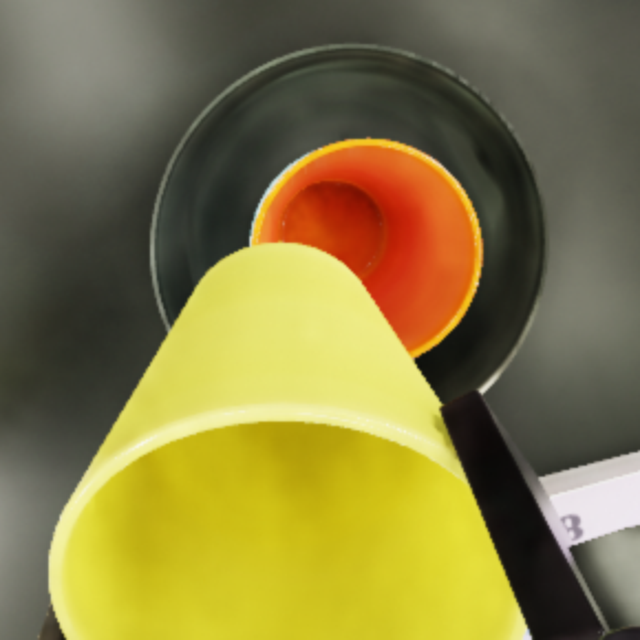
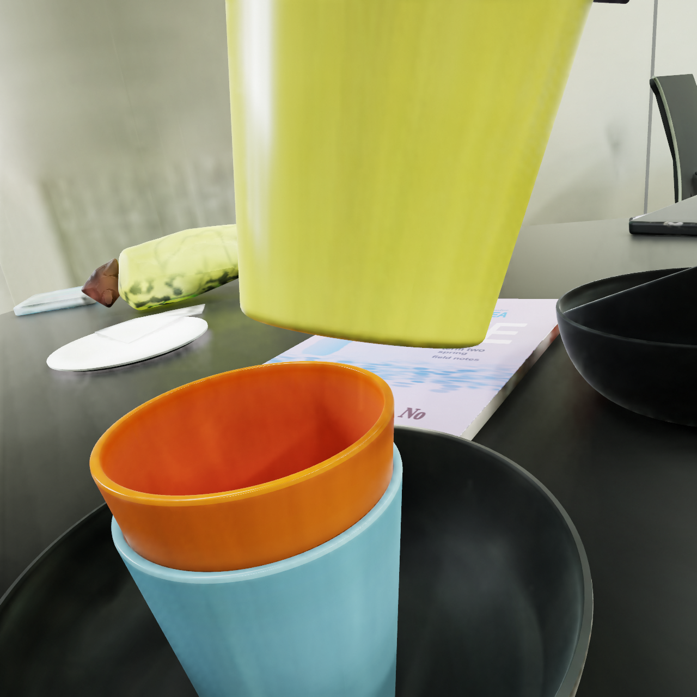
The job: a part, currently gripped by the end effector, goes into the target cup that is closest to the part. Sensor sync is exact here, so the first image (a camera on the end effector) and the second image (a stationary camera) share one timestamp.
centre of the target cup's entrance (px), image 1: (366, 254)
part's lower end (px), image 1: (279, 324)
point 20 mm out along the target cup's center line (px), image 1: (380, 263)
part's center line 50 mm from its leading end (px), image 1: (282, 450)
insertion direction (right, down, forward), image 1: [0.01, -0.03, 1.00]
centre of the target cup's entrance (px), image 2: (246, 413)
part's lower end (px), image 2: (361, 327)
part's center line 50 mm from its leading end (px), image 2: (391, 97)
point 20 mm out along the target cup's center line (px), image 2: (230, 342)
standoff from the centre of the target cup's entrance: 22.6 mm
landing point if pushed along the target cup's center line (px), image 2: (374, 415)
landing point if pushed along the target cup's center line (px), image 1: (275, 307)
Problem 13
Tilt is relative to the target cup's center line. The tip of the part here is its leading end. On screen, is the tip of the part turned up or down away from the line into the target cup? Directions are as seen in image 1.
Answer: up
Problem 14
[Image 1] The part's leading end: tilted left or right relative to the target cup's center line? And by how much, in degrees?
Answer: right, 2°
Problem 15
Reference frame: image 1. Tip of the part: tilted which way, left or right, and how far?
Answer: 2° to the right
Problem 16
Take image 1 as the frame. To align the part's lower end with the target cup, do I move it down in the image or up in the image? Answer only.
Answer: up
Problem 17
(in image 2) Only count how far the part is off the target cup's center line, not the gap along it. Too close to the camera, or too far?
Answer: Too close.
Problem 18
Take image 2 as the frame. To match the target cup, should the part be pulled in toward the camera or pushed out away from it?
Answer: Pushed out
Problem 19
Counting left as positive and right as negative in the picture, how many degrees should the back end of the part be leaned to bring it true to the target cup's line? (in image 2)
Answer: 17°
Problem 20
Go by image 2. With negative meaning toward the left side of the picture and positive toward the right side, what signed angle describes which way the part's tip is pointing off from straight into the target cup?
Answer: -17°
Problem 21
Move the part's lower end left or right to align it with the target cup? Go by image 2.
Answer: left
